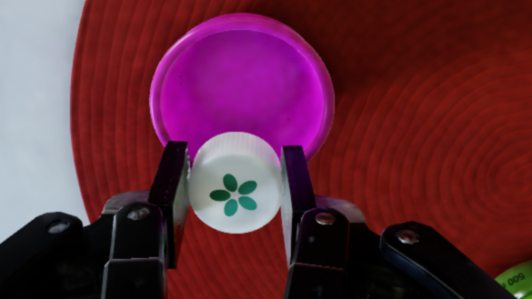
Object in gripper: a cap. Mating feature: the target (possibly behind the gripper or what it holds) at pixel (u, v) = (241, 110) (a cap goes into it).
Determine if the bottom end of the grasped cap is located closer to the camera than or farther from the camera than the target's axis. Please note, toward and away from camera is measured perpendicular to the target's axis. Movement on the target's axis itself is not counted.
Farther
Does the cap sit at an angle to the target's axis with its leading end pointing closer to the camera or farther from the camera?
Farther
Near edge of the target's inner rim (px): [245, 29]
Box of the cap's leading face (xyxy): [192, 130, 280, 208]
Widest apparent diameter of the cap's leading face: 88 px
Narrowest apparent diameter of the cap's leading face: 78 px
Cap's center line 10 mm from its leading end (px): [235, 185]
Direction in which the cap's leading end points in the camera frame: [0.04, -0.40, 0.92]
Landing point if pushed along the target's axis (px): [236, 168]
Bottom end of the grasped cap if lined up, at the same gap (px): [241, 112]
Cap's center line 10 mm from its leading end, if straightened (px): [235, 187]
